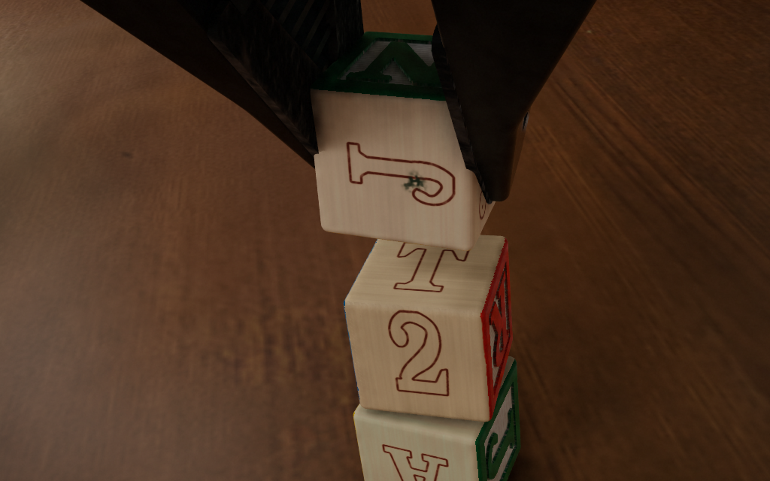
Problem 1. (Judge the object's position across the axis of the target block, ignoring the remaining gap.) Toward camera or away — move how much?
6.7 mm away from the camera.
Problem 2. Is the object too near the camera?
Yes
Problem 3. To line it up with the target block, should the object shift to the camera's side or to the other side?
the other side
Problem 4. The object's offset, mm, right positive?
-0.6 mm
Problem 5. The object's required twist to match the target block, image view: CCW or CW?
CCW
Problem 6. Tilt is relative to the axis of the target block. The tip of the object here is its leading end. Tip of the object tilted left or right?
Left
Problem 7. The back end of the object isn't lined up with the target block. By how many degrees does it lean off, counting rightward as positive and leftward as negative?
+3°
